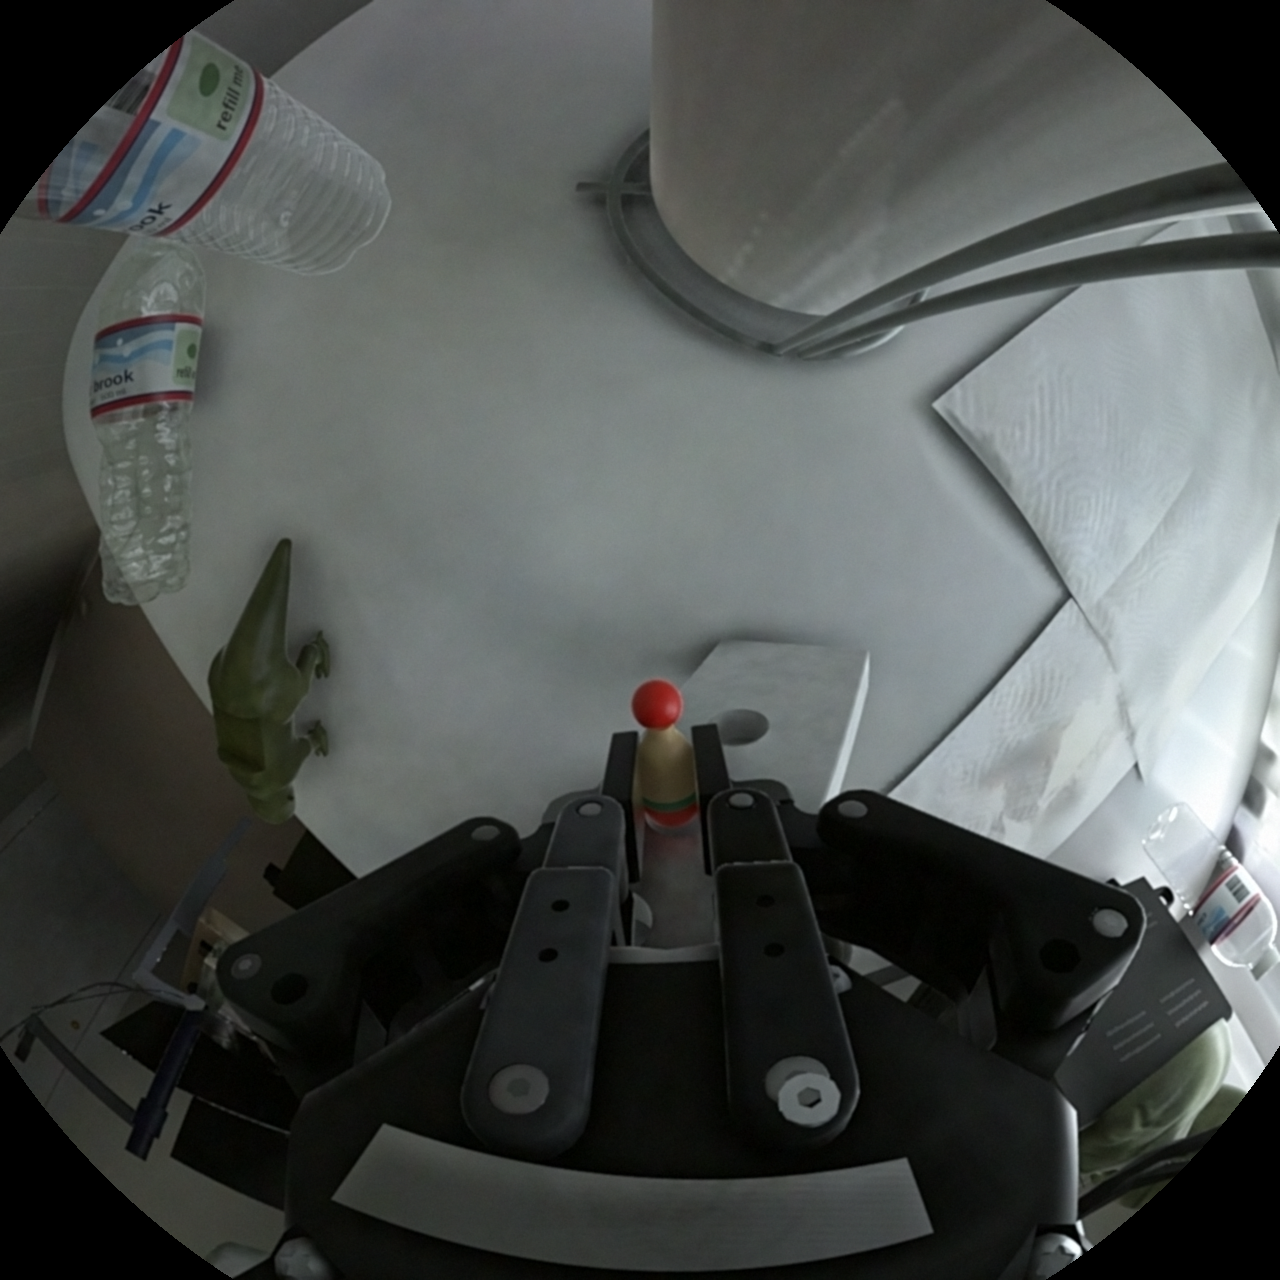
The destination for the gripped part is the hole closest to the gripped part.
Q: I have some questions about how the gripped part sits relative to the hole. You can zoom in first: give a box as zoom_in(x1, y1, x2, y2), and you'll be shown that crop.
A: zoom_in(570, 700, 810, 940)
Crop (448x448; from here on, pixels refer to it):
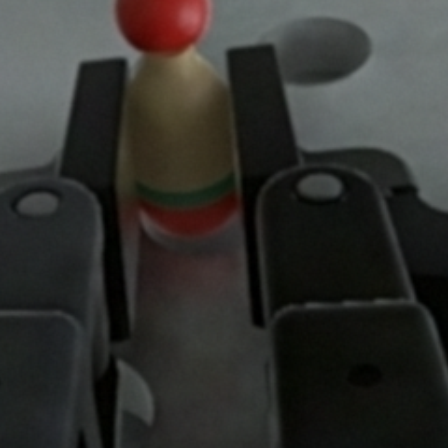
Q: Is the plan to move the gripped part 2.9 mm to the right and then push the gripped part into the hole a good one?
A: Yes. It's already straight, so go ahead.
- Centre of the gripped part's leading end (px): (193, 210)
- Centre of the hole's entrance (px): (213, 203)
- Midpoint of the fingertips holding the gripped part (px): (183, 110)
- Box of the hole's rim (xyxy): [141, 156, 286, 255]
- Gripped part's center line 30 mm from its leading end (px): (165, 36)
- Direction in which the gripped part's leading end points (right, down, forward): [0.15, 0.90, 0.41]
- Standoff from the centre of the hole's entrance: 0.8 mm
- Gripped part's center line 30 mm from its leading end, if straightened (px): (163, 34)
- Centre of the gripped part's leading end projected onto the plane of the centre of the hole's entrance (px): (194, 214)
